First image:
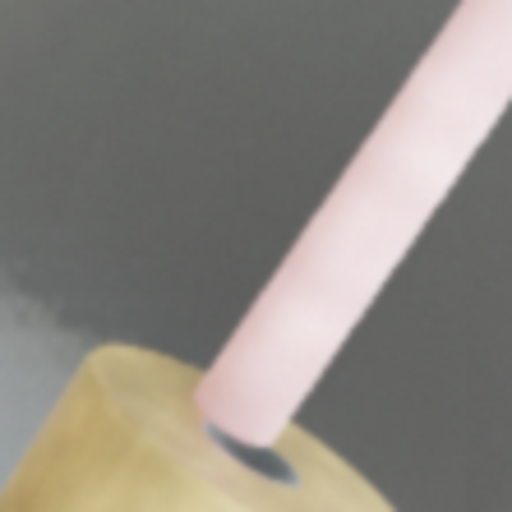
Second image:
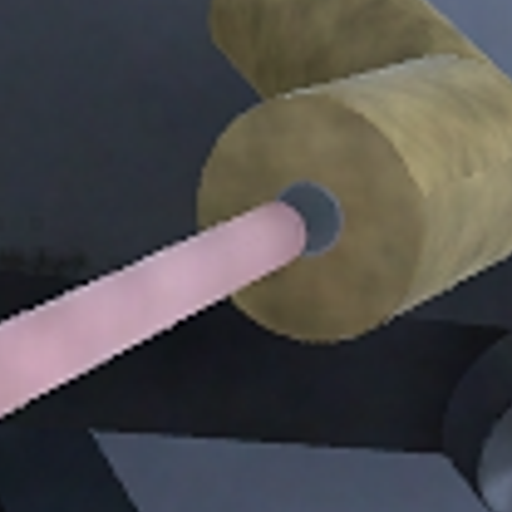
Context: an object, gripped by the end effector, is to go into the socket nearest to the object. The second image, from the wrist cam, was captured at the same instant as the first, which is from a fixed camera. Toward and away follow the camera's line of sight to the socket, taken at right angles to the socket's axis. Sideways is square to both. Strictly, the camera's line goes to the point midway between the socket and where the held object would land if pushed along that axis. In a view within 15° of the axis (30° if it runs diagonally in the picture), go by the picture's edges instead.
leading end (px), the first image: (233, 417)
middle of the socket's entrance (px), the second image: (307, 218)
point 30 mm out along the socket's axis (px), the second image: (161, 275)
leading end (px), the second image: (277, 233)
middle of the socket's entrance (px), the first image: (251, 452)
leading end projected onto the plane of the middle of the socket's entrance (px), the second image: (280, 232)
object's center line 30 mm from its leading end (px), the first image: (488, 48)
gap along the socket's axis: 1 mm
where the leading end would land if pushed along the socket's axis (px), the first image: (228, 426)
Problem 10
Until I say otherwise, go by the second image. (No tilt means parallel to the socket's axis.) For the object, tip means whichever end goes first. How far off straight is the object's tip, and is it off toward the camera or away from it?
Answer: 5°, away from the camera
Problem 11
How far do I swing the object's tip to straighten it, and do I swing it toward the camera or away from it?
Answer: 5°, toward the camera
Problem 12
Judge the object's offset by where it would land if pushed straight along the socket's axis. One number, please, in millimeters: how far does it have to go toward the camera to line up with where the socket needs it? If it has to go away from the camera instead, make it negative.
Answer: +3 mm
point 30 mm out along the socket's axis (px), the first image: (500, 64)
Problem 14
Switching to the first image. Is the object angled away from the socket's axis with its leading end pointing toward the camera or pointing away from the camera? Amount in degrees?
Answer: away, 5°
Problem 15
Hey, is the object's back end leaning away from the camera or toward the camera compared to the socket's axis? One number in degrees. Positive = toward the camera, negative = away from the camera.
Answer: +5
